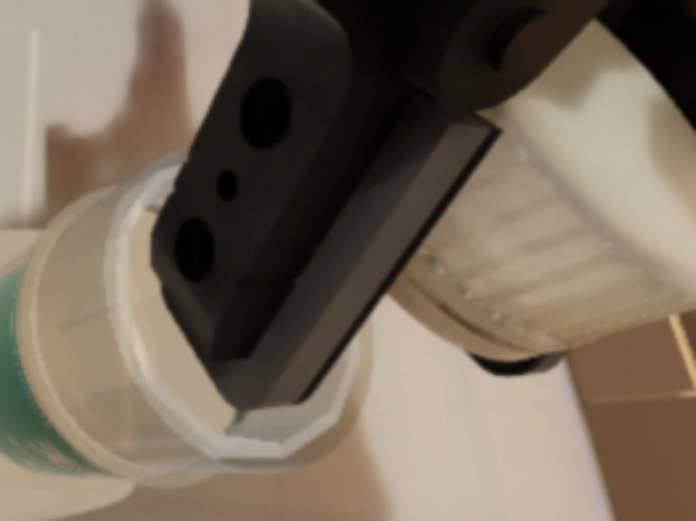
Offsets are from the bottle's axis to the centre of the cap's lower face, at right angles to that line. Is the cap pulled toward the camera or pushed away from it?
pushed

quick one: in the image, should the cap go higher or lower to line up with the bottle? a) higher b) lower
b

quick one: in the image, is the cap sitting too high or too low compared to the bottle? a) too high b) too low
a

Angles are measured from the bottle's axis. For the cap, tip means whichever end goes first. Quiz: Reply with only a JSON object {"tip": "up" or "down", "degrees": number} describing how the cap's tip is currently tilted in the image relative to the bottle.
{"tip": "down", "degrees": 6}

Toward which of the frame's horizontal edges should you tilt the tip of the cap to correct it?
Toward the top edge

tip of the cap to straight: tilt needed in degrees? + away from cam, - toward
+4°
